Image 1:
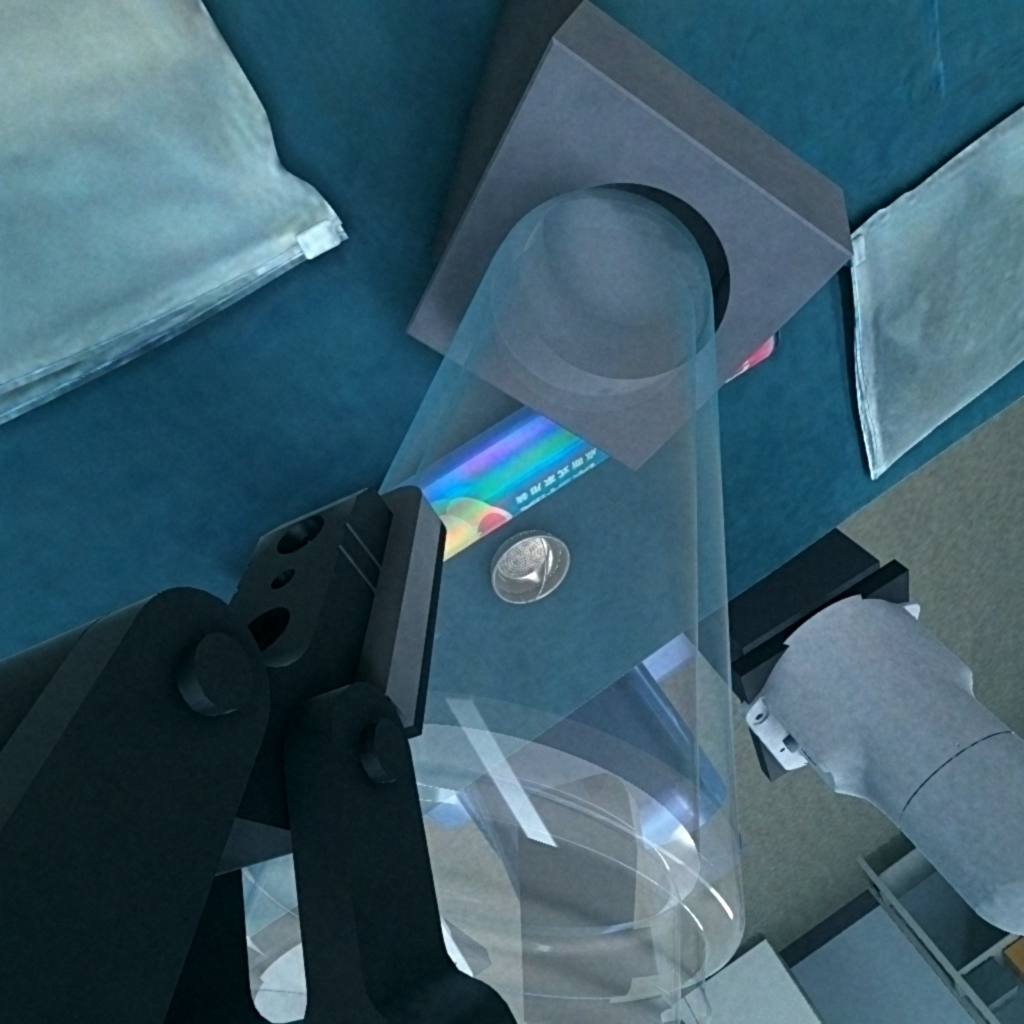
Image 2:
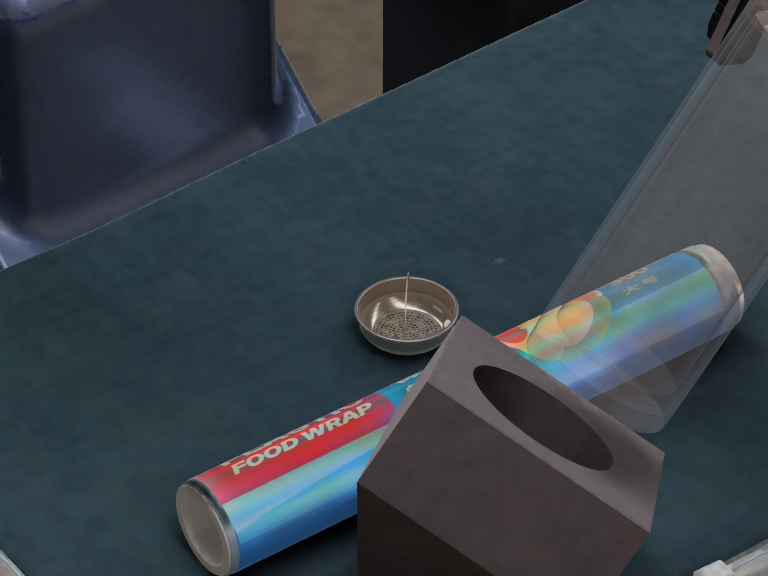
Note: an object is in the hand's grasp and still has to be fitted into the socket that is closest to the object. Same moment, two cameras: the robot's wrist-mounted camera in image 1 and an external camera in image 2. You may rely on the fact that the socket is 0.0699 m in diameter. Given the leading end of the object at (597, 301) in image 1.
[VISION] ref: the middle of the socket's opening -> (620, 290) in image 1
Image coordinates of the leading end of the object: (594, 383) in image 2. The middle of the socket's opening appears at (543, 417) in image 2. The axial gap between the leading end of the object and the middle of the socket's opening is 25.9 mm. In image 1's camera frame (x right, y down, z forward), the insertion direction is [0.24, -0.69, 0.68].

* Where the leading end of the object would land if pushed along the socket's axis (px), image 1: (610, 262)
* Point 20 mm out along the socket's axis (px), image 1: (611, 321)
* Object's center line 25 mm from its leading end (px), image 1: (588, 342)
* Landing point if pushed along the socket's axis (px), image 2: (559, 432)
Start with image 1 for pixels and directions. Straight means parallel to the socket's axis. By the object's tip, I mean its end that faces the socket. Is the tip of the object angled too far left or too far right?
Too far left
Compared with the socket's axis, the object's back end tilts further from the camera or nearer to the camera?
Nearer
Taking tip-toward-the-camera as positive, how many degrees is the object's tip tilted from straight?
-3.6 degrees
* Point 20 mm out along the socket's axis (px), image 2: (570, 379)
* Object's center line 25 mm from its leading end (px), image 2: (627, 335)
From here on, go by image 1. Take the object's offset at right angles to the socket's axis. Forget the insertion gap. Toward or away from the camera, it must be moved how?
Away from the camera
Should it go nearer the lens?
No
